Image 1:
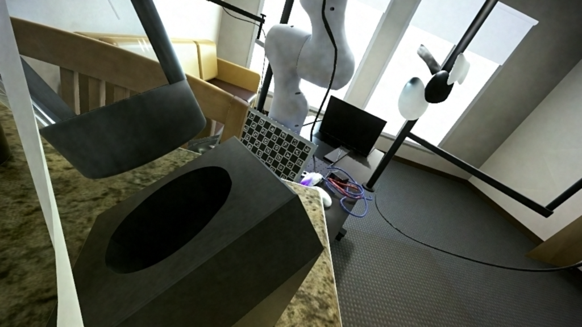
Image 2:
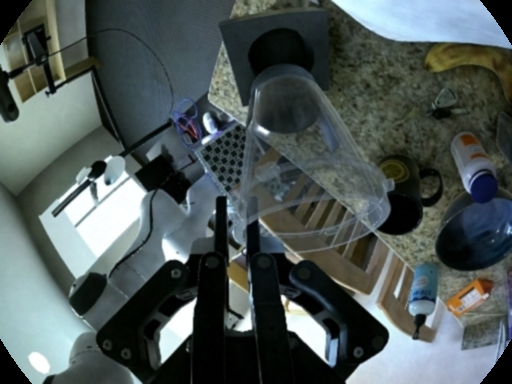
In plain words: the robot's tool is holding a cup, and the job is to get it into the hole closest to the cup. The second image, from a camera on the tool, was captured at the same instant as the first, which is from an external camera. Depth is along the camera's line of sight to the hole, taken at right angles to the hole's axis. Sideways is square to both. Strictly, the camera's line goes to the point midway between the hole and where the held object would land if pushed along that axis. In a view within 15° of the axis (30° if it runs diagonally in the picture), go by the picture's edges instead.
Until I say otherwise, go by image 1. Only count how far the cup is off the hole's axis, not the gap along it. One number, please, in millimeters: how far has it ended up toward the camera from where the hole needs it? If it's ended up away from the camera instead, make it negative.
-25.4 mm

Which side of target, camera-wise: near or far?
Far.

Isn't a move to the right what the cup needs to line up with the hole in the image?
No

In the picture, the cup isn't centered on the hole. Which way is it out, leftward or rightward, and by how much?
Rightward, 16.0 mm

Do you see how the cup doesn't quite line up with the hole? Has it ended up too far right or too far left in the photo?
It's ended up too far right.

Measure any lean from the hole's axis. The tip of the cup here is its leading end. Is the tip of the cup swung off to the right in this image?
No.

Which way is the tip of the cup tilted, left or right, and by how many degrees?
Left, 6 degrees
